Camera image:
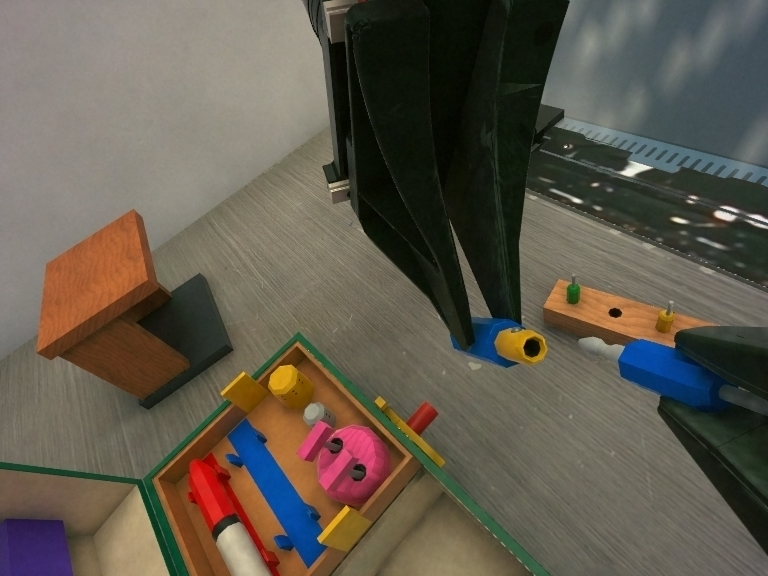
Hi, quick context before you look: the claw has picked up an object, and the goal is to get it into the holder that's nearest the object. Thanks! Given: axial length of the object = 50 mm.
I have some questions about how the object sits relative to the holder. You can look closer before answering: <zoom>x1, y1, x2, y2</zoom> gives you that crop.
<zoom>500, 230, 760, 490</zoom>
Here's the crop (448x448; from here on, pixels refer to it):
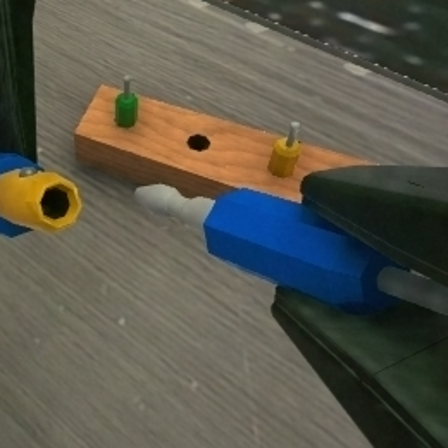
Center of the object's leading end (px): (138, 192)
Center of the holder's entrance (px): (58, 204)
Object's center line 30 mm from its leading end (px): (336, 261)
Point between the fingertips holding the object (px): (276, 255)
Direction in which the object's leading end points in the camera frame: [-0.22, -0.11, 0.97]
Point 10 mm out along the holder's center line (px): (89, 210)
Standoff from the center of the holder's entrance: 3.3 cm
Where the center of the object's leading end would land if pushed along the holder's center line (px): (23, 174)
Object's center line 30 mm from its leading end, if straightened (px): (332, 222)
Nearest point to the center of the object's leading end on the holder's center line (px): (183, 231)
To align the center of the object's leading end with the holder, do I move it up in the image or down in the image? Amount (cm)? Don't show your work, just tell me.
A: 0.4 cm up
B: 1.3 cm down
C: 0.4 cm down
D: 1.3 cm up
C
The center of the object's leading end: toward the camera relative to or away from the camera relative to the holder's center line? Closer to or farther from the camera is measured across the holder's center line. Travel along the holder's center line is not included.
Toward
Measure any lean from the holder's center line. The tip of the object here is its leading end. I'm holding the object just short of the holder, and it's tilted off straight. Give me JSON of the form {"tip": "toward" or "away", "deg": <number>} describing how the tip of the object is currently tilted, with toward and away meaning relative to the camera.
{"tip": "toward", "deg": 3}
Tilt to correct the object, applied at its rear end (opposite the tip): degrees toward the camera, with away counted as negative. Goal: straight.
3°
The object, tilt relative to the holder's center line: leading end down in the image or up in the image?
Up
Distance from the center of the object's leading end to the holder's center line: 0.9 cm
